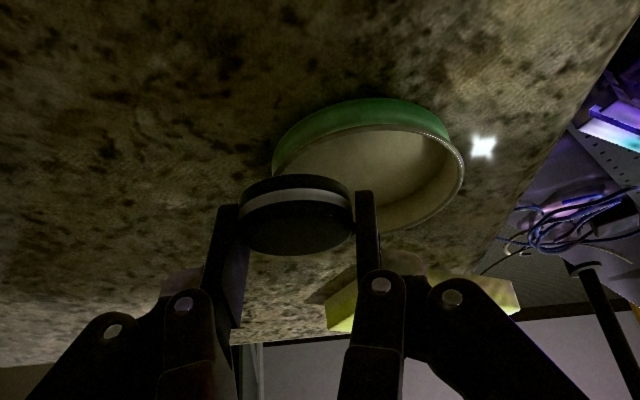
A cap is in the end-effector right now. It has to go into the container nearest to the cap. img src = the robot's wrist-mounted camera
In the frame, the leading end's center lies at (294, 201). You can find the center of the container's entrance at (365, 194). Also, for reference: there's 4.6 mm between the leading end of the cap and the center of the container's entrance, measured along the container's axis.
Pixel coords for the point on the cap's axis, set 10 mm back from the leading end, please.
(296, 226)

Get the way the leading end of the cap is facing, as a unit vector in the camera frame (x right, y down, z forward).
[-0.08, -0.89, 0.45]

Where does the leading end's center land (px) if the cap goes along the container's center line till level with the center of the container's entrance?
(293, 190)

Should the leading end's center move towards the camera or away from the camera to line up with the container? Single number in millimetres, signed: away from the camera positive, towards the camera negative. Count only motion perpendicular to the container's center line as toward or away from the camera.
8.7

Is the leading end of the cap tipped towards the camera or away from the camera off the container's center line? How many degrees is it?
6 degrees towards

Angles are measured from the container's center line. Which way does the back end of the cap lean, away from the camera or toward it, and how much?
Away from the camera, 6 degrees.

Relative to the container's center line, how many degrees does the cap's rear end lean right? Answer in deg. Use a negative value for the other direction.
-1
